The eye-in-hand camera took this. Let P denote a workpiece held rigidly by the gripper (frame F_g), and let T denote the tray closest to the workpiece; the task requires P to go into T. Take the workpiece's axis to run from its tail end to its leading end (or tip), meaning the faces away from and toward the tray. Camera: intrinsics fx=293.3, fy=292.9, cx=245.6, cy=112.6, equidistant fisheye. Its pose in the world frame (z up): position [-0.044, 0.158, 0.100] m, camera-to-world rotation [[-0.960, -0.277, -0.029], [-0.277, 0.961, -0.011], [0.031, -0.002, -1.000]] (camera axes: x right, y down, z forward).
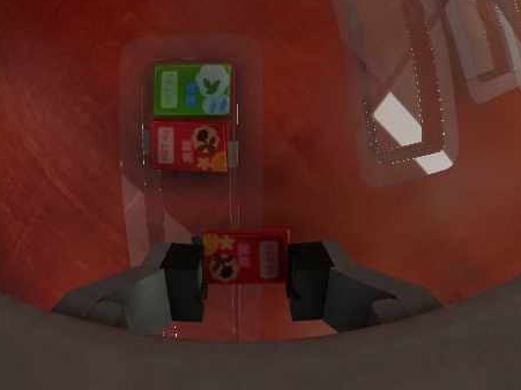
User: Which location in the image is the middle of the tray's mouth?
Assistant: [193, 249]
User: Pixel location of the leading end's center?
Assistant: [248, 254]
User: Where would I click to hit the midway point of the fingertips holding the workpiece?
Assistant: [246, 262]
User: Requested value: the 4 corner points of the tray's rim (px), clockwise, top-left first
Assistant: [144, 60], [235, 58], [240, 369], [170, 366]
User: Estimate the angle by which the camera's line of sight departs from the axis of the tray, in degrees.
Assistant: 28°
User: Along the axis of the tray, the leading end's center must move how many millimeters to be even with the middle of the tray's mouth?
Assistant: 5 mm
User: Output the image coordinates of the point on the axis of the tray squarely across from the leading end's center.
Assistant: [190, 256]
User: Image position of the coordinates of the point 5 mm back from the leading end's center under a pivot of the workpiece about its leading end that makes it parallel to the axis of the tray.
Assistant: [248, 261]
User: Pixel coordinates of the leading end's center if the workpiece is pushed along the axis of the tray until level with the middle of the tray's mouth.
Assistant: [247, 246]
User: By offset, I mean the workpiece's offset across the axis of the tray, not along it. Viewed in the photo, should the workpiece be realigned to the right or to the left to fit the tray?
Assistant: Left
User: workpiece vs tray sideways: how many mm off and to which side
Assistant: 17 mm, right
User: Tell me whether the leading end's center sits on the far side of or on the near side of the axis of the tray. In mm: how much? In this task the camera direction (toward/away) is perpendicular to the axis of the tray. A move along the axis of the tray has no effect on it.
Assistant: Near side, 3 mm
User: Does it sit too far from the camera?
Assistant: No.
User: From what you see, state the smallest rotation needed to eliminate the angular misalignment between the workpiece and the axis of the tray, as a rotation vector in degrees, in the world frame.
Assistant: [-9, -4, 0]
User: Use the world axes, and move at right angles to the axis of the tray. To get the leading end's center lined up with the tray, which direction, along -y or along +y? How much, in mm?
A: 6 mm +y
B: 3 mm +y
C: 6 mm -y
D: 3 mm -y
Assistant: A
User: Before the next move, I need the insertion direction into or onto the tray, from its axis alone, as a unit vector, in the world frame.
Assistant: [0.00, 0.00, -1.00]
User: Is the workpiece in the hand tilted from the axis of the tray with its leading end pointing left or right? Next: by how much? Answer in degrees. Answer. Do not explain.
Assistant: Right, 2°
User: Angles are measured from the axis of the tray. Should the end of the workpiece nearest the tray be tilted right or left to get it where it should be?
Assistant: left
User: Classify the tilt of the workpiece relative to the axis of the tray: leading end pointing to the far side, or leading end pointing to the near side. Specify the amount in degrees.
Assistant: Far side, 10°
